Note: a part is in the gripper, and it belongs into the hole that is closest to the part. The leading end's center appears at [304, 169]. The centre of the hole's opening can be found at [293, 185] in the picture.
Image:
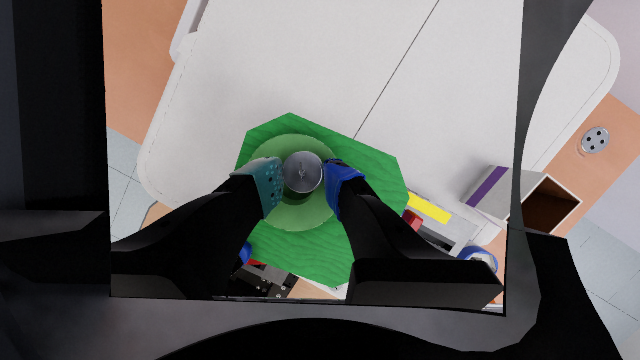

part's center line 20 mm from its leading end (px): [301, 174]
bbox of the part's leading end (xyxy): [286, 151, 323, 188]
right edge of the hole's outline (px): [315, 185]
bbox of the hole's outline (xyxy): [272, 163, 315, 205]
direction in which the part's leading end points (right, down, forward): [0.03, -0.17, 0.98]
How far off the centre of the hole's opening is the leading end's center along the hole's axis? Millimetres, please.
Hard to tell at this size: roughly 0 to 8 mm. A closer look would settle it.
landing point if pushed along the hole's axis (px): [305, 169]
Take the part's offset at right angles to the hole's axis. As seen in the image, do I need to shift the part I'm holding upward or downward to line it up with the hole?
downward
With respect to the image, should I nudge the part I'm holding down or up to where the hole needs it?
down
